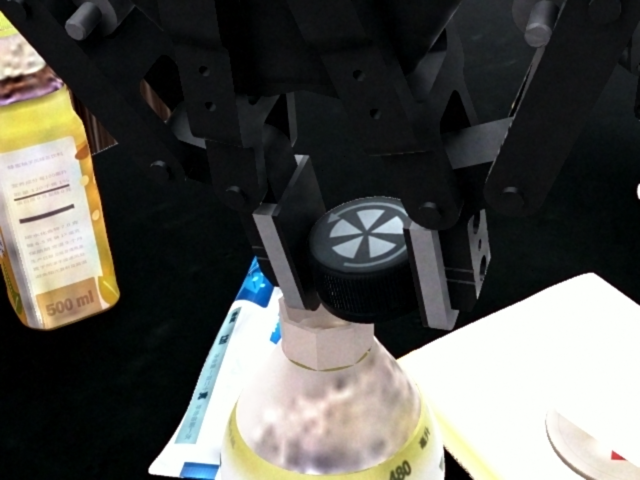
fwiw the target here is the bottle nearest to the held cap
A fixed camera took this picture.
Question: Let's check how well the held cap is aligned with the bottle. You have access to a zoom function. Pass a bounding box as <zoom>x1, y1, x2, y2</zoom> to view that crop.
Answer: <zoom>220, 130, 560, 470</zoom>
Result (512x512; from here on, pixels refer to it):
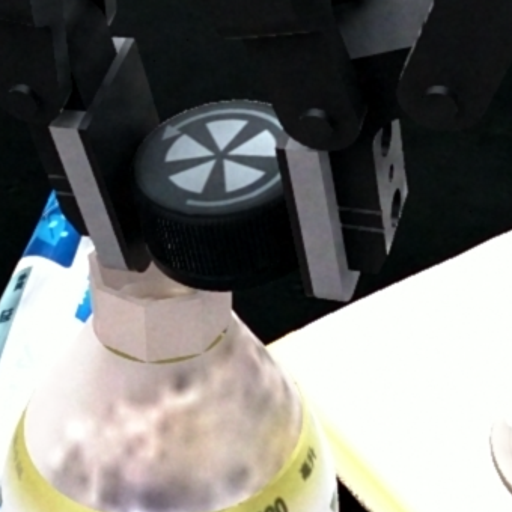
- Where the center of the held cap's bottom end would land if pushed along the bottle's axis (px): (236,268)
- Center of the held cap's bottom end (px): (236,226)
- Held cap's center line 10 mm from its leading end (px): (226,183)

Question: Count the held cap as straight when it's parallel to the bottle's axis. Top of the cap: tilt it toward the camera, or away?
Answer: Away

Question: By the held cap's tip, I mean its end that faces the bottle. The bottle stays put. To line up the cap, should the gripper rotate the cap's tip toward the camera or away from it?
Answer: Rotate the tip 7° toward the camera.
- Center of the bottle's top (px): (158,261)

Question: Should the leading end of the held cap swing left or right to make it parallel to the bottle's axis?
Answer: Left

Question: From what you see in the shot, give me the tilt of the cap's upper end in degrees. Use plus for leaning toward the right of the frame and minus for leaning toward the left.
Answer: -9°
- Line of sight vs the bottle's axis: 53°
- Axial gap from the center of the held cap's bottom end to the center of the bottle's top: 9 mm
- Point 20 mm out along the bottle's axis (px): (154,167)

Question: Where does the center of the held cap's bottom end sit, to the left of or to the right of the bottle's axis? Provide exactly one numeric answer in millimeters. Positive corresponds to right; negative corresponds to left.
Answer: 14

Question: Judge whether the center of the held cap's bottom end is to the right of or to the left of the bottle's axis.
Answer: Right
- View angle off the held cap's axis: 48°

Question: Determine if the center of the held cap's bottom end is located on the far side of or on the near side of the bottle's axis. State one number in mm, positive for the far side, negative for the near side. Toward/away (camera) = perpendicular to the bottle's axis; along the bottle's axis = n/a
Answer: -3

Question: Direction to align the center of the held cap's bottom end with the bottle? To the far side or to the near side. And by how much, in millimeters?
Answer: 3 mm to the far side
